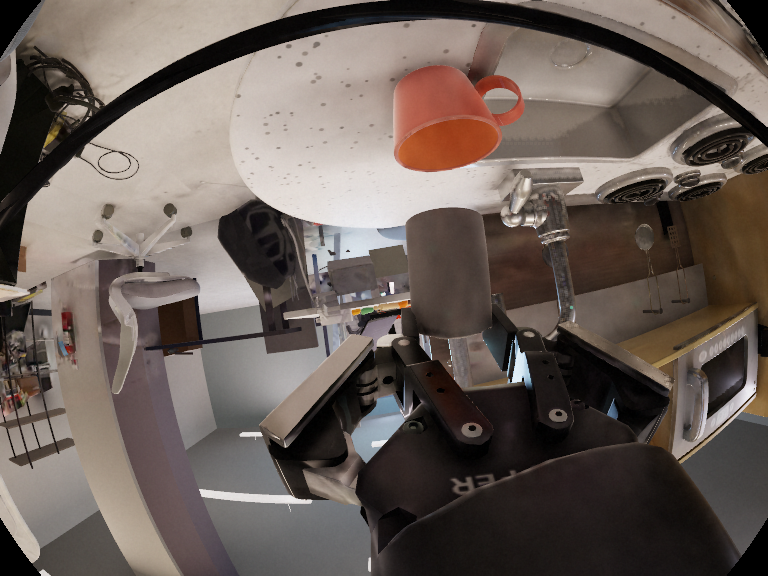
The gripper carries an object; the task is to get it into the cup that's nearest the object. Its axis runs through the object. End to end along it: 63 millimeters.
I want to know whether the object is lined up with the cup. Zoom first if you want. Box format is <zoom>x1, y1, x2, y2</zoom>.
<zoom>280, 50, 660, 430</zoom>
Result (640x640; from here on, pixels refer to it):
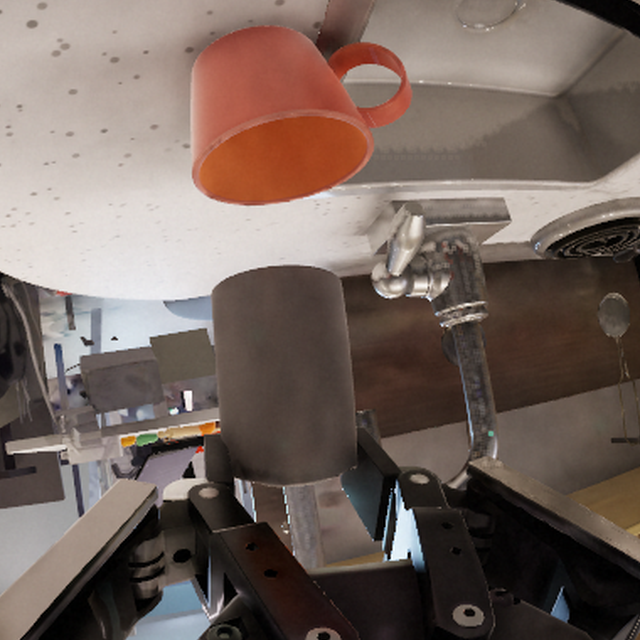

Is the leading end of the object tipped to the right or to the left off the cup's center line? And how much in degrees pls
right, 5°

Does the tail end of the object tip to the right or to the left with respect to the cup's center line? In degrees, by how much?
left, 5°

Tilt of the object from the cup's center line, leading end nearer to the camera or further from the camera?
further

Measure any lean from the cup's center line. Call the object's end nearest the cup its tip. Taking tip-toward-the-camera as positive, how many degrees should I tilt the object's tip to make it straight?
5 degrees

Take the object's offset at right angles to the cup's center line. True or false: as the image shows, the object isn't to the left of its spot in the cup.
False

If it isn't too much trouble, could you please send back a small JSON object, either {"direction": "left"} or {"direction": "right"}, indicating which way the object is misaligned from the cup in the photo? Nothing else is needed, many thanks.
{"direction": "left"}

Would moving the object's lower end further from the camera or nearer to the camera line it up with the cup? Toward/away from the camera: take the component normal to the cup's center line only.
nearer
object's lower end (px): [276, 289]
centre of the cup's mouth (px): [284, 165]
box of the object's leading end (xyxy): [210, 263, 341, 309]
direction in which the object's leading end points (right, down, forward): [-0.05, -0.99, 0.14]
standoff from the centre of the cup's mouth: 34 mm
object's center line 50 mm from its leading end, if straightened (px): [304, 440]
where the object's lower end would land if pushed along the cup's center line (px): [255, 196]
